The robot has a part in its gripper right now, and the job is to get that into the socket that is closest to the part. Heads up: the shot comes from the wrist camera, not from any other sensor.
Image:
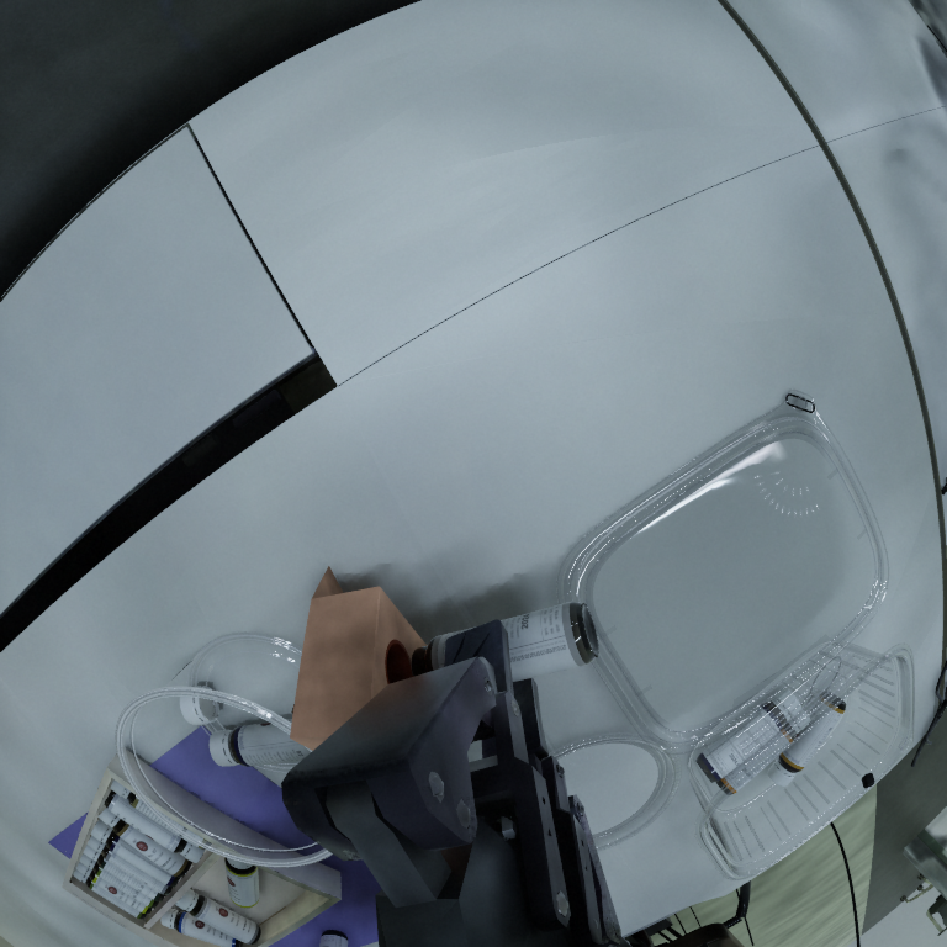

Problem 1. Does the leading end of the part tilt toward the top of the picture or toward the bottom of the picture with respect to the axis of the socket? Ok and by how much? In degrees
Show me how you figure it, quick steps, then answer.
Leading end at (423, 668)
50 mm back along its center line: (539, 643)
If it were straight, that would be at (544, 646)
The difference has a component of 4.1 px toward the top of the picture
At about 2.59 px/mm, that's 4.1 / 2.59 = 1.6 mm
Its rear end leans asin(1.6 / 50) = 2° that way, so its leading end points toward the bottom of the picture
Answer: 2 degrees down
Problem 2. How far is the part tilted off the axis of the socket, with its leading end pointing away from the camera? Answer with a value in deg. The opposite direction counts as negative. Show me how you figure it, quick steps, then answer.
If it were straight, the part would be seen about 71° from end-on
It's seen about 60° from end-on
Its rear end leans 71 - 60 = 11° nearer to the camera, so its leading end points further from the camera
Answer: +11
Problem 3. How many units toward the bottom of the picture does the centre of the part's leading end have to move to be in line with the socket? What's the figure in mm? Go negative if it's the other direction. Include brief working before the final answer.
Leading end at (423, 668), socket at (400, 674)
Gap along the axis ≈ 5.0 mm
Pushed straight in, it lands at (412, 670)
Its miss has a component of 2.3 px toward the top of the picture
Scale that way ≈ 2.46 px/mm
Offset = 2.3 / 2.46 = 0.9 mm
Answer: +0.9
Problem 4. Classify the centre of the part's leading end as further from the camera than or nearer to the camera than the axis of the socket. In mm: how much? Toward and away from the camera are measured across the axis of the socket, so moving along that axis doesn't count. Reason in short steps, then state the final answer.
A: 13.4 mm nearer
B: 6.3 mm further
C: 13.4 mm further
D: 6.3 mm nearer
Leading end at (423, 668), socket at (400, 674)
Gap along the axis ≈ 5.0 mm
Pushed straight in, it lands at (412, 670)
Its miss has a component of 12.3 px further from the camera
Scale that way ≈ 0.92 px/mm
Offset = 12.3 / 0.92 = 13.4 mm
Answer: C
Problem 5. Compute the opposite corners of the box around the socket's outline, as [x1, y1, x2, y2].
[386, 643, 413, 705]
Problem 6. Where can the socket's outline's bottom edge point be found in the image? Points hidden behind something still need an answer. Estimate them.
(406, 705)
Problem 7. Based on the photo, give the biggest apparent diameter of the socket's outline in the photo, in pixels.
63
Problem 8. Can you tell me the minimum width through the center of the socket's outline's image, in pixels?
24
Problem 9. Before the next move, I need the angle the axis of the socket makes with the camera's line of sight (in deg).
68
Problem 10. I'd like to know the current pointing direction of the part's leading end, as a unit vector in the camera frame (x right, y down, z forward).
[-0.89, 0.34, 0.31]
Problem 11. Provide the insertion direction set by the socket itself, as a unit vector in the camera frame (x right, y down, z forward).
[-0.96, 0.25, 0.16]
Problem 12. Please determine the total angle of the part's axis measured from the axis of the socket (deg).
11
